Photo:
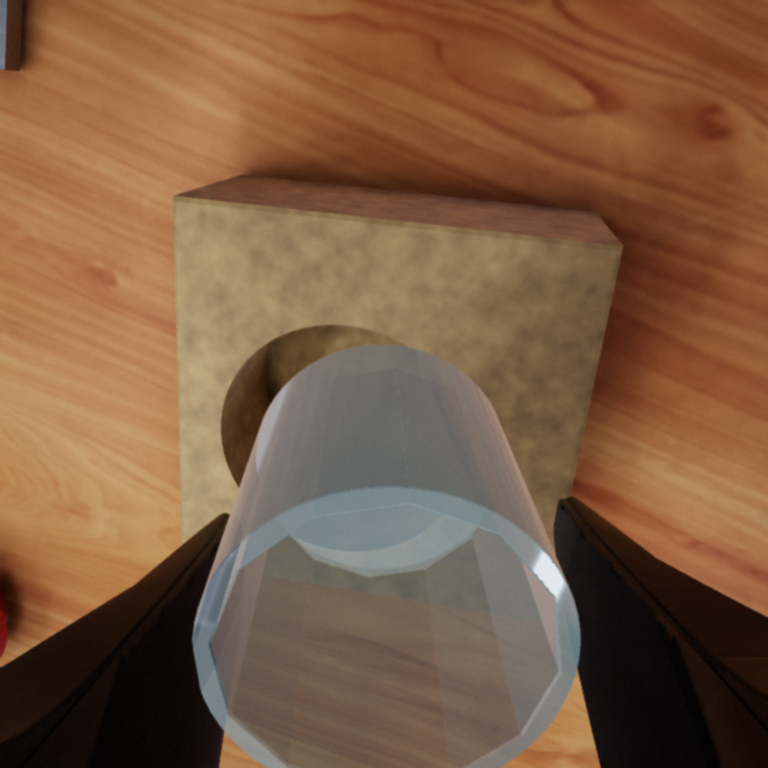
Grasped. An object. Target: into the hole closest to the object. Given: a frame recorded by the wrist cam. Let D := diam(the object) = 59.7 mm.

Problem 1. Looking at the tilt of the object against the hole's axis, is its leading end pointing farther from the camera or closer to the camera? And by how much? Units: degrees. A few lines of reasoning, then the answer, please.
Leading end at (380, 463)
50 mm back along its center line: (385, 594)
If it were straight, that would be at (337, 596)
The difference has a component of 16.4 px closer to the camera
At about 4.61 px/mm, that's 16.4 / 4.61 = 3.6 mm
Its rear end leans asin(3.6 / 50) = 4° that way, so its leading end points farther from the camera
Answer: Farther, 4 degrees
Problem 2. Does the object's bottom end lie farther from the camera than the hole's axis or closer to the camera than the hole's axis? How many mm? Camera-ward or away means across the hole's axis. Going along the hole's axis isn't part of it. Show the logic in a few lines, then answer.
Leading end at (380, 463), hole at (341, 445)
Gap along the axis ≈ 8.7 mm
Pushed straight in, it lands at (385, 447)
Its miss has a component of 14.3 px closer to the camera
Scale that way ≈ 3.51 px/mm
Offset = 14.3 / 3.51 = 4.1 mm
Answer: Closer, 4.1 mm
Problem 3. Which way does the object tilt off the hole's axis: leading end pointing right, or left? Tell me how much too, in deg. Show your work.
Leading end at (380, 463)
50 mm back along its center line: (385, 594)
If it were straight, that would be at (337, 596)
The difference has a component of 43.0 px right
At about 5.71 px/mm, that's 43.0 / 5.71 = 7.5 mm
Its rear end leans asin(7.5 / 50) = 9° that way, so its leading end points left
Answer: Left, 9 degrees
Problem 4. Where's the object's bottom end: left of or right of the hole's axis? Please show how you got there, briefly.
Leading end at (380, 463), hole at (341, 445)
Gap along the axis ≈ 8.7 mm
Pushed straight in, it lands at (385, 447)
Its miss has a component of 42.1 px right
Scale that way ≈ 3.97 px/mm
Offset = 42.1 / 3.97 = 10.6 mm
Answer: Right
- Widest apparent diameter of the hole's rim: 251 px
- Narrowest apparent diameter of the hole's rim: 220 px
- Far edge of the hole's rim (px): (305, 542)
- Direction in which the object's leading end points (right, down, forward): [-0.02, -0.35, 0.93]
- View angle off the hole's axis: 29 degrees
